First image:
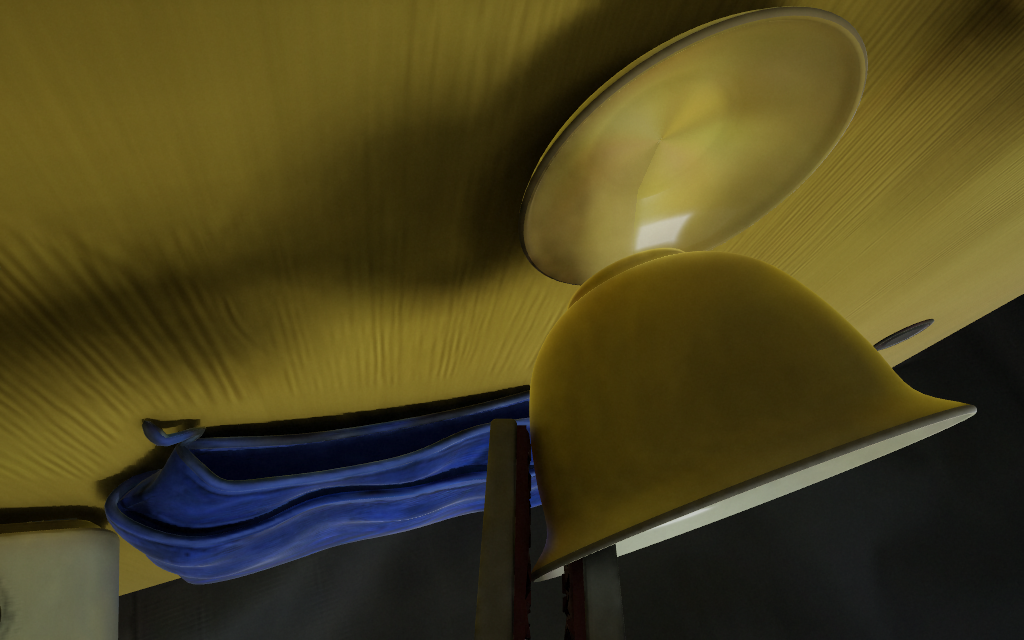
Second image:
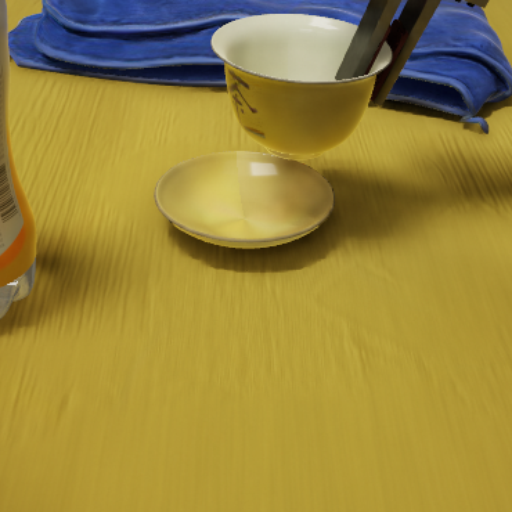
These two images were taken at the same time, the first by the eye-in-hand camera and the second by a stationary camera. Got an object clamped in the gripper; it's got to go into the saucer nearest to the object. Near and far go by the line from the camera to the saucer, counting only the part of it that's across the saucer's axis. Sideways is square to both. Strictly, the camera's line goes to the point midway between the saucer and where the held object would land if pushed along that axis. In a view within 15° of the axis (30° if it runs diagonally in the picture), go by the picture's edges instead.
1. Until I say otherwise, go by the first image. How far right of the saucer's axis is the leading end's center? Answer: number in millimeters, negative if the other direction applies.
-26

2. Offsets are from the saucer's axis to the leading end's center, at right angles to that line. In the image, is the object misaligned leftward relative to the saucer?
Yes

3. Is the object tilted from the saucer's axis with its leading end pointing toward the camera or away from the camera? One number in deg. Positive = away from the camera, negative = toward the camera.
1

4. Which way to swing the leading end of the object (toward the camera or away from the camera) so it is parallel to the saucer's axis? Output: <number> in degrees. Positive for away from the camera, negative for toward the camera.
-1

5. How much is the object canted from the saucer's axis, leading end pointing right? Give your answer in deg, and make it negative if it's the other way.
0

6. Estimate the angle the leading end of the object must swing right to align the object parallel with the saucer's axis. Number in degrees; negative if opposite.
0
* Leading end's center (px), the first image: (628, 289)
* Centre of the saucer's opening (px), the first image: (687, 183)
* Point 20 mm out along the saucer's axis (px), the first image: (722, 240)
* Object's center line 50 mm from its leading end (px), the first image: (724, 481)
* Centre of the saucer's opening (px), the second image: (245, 192)
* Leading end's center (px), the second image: (295, 145)
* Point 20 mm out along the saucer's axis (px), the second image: (246, 158)
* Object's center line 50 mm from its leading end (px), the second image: (301, 55)
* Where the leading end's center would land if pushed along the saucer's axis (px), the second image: (292, 184)
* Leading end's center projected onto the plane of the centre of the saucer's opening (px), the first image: (592, 218)
